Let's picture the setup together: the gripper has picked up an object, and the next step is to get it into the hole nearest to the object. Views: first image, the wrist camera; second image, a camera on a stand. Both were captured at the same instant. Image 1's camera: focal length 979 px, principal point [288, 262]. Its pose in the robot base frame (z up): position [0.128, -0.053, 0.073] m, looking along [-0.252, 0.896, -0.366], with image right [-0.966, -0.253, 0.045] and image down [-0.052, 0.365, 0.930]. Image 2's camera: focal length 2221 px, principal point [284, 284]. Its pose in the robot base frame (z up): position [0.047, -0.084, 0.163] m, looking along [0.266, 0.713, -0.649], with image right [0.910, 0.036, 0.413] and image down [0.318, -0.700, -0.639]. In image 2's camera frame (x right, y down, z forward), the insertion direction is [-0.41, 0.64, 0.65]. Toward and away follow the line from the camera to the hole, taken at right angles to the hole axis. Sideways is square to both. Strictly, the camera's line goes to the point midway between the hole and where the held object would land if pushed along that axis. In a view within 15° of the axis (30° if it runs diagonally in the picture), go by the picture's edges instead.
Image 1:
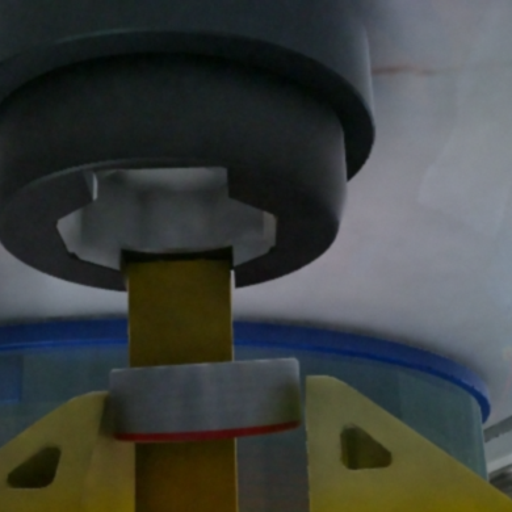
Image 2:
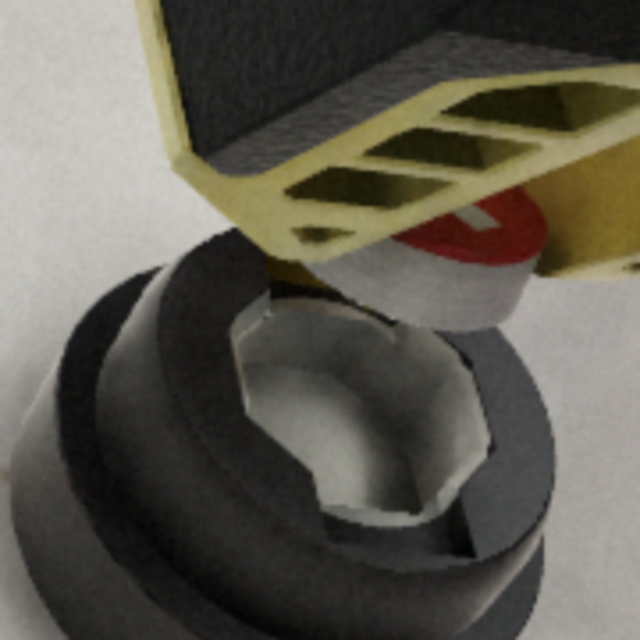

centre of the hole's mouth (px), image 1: [167, 231]
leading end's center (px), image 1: [204, 363]
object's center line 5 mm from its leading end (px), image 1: [206, 406]
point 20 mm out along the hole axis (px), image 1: [167, 395]
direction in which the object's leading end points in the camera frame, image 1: [-0.06, -0.99, 0.09]
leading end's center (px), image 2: [398, 262]
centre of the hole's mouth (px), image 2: [367, 401]
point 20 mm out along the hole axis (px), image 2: [468, 262]
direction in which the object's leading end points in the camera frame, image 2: [-0.33, 0.83, 0.46]
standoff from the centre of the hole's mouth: 15.7 mm
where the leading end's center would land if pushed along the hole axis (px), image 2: [323, 371]
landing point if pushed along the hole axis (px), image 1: [202, 240]
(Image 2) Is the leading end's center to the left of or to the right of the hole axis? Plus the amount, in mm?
left, 5.0 mm
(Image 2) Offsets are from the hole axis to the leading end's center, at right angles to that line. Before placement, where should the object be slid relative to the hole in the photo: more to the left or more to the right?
It should be slid more to the right.
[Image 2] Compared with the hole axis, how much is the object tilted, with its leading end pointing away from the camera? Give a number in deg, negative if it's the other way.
-12.0
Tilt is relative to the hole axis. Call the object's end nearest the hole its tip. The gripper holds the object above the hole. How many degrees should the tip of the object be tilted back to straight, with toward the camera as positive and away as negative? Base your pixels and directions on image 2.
-12.0°
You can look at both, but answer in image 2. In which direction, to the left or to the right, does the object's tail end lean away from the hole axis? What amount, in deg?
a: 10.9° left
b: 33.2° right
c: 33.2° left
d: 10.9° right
a
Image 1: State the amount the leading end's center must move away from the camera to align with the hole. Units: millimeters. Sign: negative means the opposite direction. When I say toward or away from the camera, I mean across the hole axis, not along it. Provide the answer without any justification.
-2.6
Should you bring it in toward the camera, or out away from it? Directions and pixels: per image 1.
In toward the camera
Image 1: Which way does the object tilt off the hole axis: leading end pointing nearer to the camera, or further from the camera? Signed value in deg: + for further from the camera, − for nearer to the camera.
-15.9
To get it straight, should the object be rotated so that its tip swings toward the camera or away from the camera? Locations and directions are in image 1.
Away from the camera
